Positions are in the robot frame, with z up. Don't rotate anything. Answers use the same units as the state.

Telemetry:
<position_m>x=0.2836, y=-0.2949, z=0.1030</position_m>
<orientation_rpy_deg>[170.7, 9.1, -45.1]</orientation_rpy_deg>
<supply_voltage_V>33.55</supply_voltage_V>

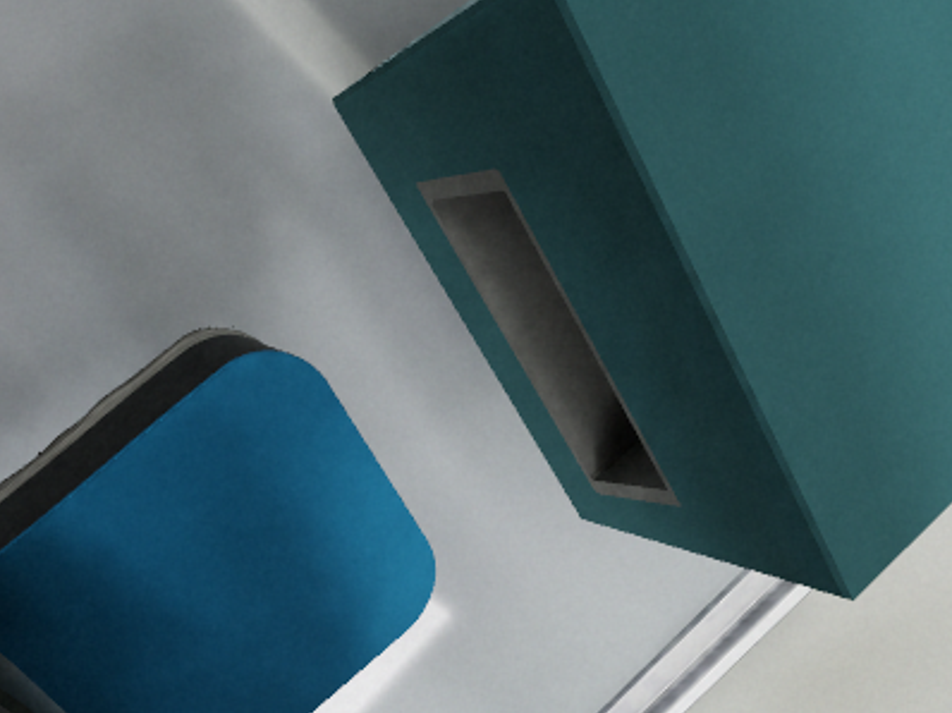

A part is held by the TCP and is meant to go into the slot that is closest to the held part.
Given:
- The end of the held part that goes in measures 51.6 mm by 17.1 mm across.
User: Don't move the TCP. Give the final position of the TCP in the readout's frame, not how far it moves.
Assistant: x=0.2836, y=-0.2949, z=0.1030
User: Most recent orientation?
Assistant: [170.7, 9.1, -45.1]
